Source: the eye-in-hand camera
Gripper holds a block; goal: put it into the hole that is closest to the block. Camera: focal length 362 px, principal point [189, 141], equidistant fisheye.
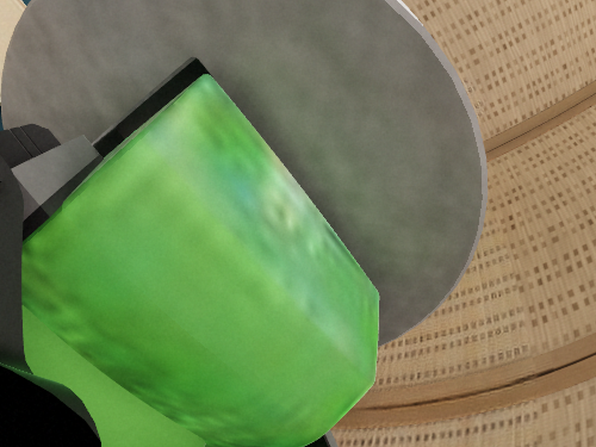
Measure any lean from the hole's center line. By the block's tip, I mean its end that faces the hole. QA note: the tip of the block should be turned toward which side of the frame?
Right

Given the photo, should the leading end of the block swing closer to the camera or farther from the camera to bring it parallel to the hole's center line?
closer

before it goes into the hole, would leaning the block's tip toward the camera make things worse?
no
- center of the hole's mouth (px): [192, 227]
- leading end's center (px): [203, 248]
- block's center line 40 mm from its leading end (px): [123, 397]
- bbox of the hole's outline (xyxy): [57, 54, 363, 315]
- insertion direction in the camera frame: [0.41, -0.49, 0.77]
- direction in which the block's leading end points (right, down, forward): [0.37, -0.46, 0.81]
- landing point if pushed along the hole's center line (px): [211, 234]
